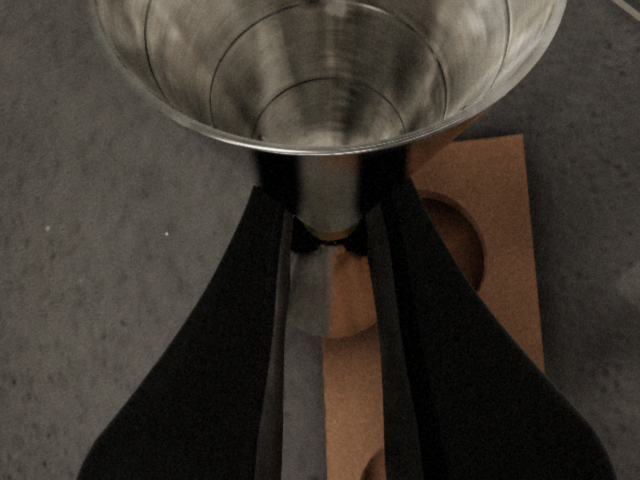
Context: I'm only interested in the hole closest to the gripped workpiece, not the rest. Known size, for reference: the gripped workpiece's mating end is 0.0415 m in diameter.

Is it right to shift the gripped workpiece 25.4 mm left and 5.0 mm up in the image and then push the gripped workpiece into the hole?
Not yet. That move goes the wrong way. Tilt the gripped workpiece's top 12.9° left and 13.8° down in the image, pivoting on its lower end. Shift the gripped workpiece 25.4 mm right and 5.0 mm up in the image. Then push it straight in.
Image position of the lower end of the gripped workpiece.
(332, 273)
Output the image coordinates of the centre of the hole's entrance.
(413, 257)
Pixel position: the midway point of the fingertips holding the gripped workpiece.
(330, 165)
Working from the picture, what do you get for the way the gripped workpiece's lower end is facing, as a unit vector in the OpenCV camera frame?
[0.03, 0.35, 0.94]
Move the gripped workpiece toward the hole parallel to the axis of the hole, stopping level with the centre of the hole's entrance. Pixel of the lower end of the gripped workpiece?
(337, 274)
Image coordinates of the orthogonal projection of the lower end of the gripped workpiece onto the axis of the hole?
(411, 256)
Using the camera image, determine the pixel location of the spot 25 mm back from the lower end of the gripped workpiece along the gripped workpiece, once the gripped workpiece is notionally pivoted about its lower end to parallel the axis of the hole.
(310, 269)
